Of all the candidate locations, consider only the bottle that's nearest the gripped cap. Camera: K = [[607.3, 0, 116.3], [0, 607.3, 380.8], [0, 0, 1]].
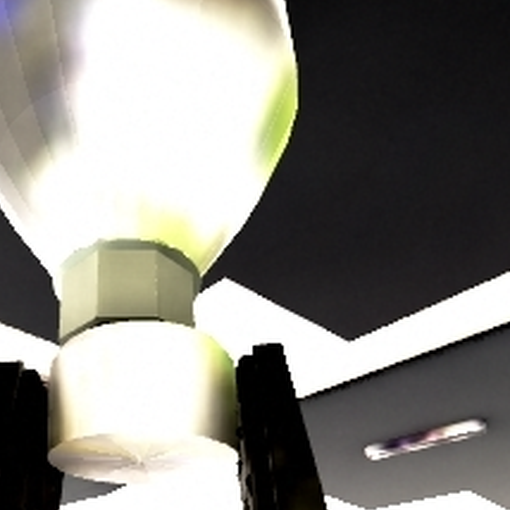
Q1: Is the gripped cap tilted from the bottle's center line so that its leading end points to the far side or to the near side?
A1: near side

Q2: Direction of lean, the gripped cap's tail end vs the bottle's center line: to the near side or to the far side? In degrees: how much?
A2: far side, 3°

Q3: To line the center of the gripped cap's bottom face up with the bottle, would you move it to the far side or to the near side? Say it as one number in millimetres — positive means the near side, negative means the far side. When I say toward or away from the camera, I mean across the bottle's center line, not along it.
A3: -3.4

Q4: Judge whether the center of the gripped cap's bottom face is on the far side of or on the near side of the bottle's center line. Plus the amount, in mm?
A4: near side, 3.4 mm
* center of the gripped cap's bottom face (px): (142, 360)
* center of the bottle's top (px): (127, 352)
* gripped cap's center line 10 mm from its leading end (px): (142, 420)
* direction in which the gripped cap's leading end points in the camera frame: [0.01, -0.92, 0.40]
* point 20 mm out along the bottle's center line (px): (127, 468)
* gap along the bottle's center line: 3.4 mm
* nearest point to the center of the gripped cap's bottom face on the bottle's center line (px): (127, 370)
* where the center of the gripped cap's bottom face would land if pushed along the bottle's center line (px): (141, 341)
